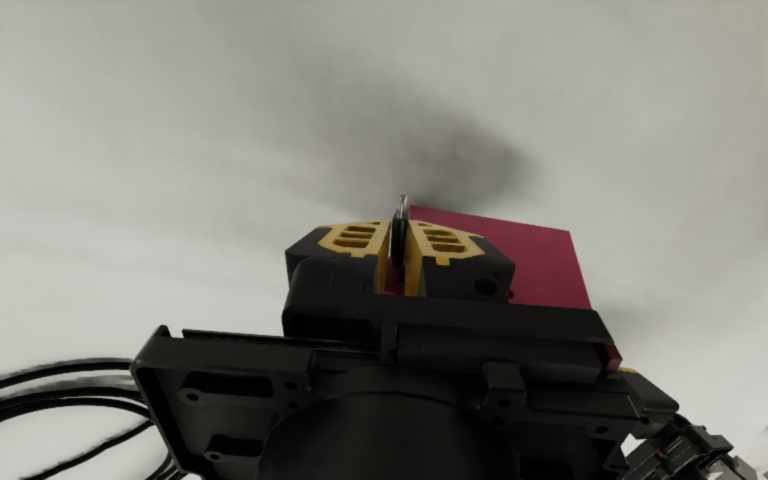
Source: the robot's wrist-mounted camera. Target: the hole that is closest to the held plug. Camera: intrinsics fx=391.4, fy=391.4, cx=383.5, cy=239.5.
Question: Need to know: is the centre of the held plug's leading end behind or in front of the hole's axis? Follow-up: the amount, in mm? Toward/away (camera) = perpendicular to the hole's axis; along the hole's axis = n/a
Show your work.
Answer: Leading end at (397, 265), hole at (403, 273)
Gap along the axis ≈ 1.6 mm
Pushed straight in, it lands at (396, 268)
Its miss has a component of 4.7 px away from the viewer
Scale that way ≈ 1.36 px/mm
Offset = 4.7 / 1.36 = 3.5 mm
Answer: 3.5 mm behind

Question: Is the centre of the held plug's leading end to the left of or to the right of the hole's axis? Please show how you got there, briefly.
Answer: Leading end at (397, 265), hole at (403, 273)
Gap along the axis ≈ 1.6 mm
Pushed straight in, it lands at (396, 268)
Its miss has a component of 7.7 px to the left
Scale that way ≈ 2.22 px/mm
Offset = 7.7 / 2.22 = 3.5 mm
Answer: left

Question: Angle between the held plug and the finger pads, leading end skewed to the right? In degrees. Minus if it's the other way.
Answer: 0

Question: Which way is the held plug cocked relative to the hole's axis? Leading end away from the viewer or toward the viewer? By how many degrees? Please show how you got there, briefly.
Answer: If it were straight, the held plug would be seen about 53° from end-on
It's seen about 52° from end-on
Its back end leans 53 - 52 = 1° toward the viewer, so its leading end points away from the viewer
Answer: 1° away

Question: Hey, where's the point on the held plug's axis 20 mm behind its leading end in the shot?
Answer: (400, 228)

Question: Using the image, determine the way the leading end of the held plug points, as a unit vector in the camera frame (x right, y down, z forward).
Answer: [-0.05, 0.82, 0.57]

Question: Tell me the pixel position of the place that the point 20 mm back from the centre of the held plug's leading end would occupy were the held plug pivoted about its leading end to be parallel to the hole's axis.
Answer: (400, 227)

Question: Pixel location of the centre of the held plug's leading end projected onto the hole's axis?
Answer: (404, 270)

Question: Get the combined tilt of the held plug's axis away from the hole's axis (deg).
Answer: 1
